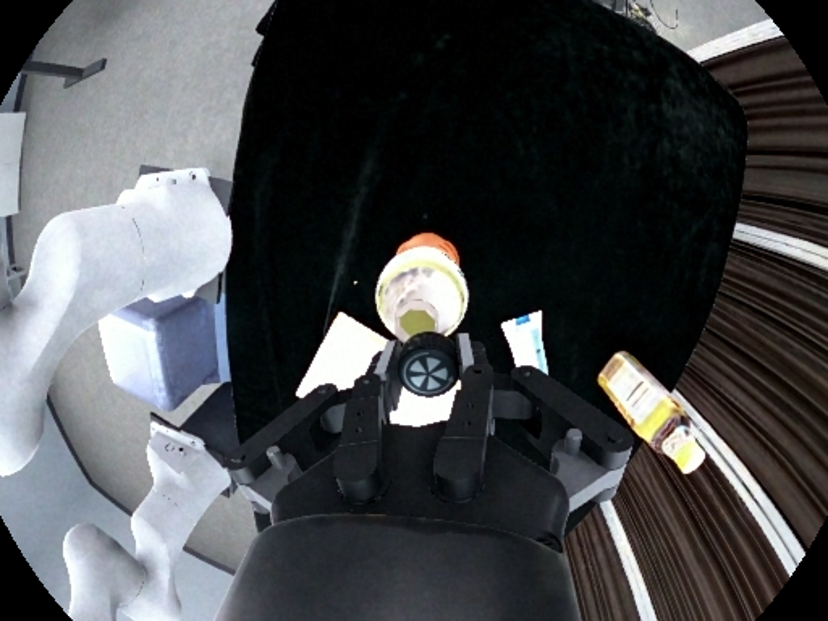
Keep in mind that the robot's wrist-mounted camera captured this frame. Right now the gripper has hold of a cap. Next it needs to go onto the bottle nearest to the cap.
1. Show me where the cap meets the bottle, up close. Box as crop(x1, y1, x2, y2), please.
crop(340, 260, 510, 430)
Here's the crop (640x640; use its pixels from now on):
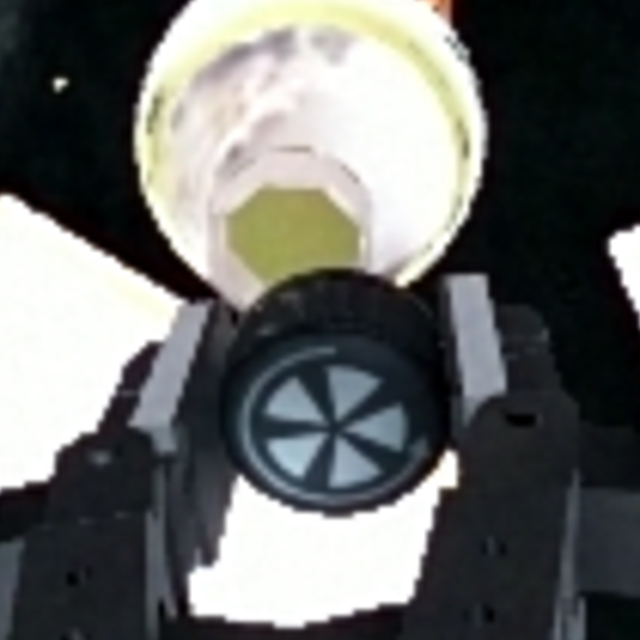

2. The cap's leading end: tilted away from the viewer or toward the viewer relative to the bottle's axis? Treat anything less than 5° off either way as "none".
none

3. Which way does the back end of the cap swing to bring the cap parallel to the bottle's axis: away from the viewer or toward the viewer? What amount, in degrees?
Toward, 2.1°

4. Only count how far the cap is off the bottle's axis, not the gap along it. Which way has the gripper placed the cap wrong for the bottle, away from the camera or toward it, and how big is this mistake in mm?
Away from the camera, 12 mm.

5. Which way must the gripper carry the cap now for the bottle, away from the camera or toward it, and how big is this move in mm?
Toward the camera, 12 mm.

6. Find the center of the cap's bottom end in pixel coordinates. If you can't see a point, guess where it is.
(338, 366)

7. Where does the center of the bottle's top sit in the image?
(289, 255)

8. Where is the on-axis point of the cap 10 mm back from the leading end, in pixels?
(336, 404)

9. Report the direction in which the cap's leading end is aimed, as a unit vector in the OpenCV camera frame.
[0.07, -0.37, 0.93]

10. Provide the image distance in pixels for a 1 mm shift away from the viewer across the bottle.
6.2

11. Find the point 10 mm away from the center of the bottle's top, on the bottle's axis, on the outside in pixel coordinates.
(285, 283)

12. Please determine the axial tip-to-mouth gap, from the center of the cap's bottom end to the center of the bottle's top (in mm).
11 mm

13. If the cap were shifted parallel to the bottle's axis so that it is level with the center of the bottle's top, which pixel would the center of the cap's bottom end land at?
(340, 332)

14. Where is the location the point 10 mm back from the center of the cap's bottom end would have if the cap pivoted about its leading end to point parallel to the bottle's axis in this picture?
(336, 401)

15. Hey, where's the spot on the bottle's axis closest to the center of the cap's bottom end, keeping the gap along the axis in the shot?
(284, 286)

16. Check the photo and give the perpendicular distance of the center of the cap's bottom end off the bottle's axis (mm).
15 mm
